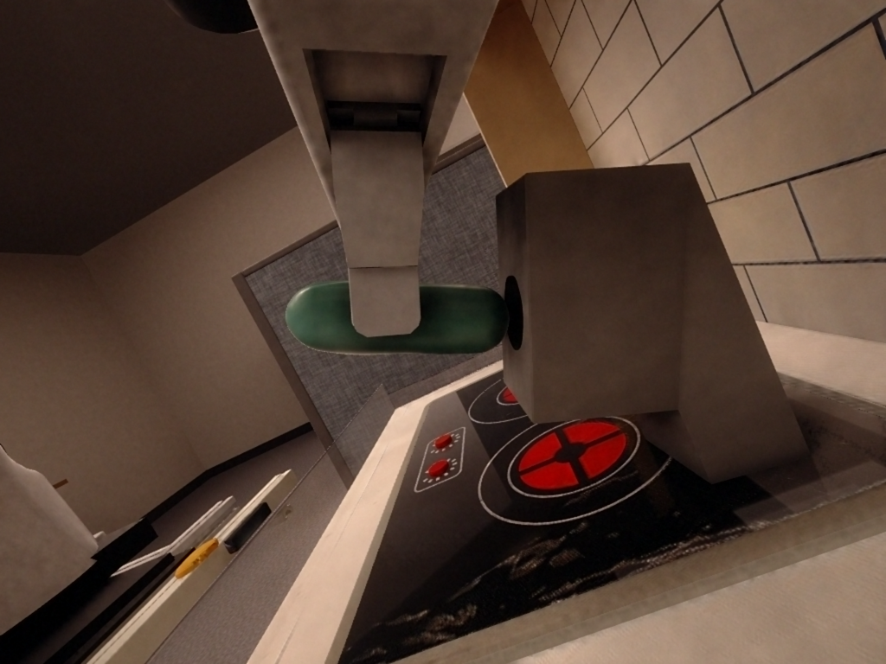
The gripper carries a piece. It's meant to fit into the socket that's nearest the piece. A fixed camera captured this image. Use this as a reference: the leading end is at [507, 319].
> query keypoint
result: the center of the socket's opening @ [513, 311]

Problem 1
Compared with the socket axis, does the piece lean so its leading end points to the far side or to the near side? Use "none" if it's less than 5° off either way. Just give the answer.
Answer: far side
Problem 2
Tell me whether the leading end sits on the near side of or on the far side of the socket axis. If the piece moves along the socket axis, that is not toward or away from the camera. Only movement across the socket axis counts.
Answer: far side
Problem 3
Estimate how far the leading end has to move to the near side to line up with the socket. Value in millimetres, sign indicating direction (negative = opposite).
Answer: 4.3
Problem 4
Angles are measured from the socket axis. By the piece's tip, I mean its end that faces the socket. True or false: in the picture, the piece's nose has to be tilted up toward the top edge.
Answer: True
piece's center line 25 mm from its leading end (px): [435, 318]
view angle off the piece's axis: 71.4°
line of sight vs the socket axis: 76.6°
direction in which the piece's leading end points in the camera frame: [0.99, 0.01, 0.16]
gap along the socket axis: 1.1 mm
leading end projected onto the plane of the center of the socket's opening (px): [510, 319]
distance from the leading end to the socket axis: 4.9 mm
